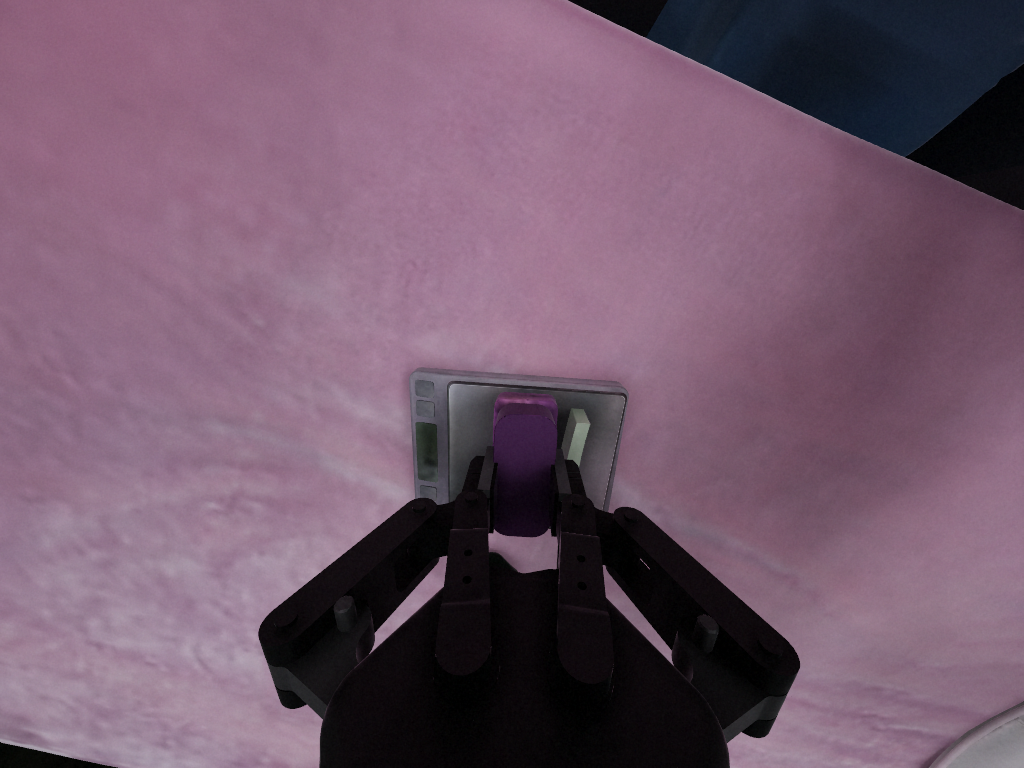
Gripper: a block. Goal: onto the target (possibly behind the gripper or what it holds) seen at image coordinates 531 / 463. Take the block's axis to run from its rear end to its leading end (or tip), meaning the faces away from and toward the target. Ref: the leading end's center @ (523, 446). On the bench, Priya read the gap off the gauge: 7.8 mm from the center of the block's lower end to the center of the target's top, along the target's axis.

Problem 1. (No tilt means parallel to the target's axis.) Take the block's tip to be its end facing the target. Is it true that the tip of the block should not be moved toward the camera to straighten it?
No

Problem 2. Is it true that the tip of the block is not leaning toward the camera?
Yes

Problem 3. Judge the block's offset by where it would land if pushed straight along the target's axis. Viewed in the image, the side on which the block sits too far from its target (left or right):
Left

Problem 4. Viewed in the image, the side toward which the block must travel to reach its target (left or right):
Right

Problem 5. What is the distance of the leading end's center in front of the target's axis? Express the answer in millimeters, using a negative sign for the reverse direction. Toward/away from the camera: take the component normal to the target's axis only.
16.6

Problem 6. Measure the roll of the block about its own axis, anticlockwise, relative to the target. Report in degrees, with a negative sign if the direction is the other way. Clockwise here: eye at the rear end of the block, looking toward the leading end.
1

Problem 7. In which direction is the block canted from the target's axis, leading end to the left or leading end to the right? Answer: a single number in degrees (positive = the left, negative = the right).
0

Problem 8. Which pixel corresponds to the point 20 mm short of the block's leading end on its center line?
(523, 460)

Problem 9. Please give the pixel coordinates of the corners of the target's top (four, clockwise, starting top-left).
(446, 381), (629, 392), (602, 532), (447, 524)

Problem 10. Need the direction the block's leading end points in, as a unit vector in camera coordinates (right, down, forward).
[0.03, -0.18, 0.98]

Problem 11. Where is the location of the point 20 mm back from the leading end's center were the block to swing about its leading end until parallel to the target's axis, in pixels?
(524, 466)

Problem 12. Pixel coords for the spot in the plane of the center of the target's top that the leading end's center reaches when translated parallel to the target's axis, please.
(523, 439)
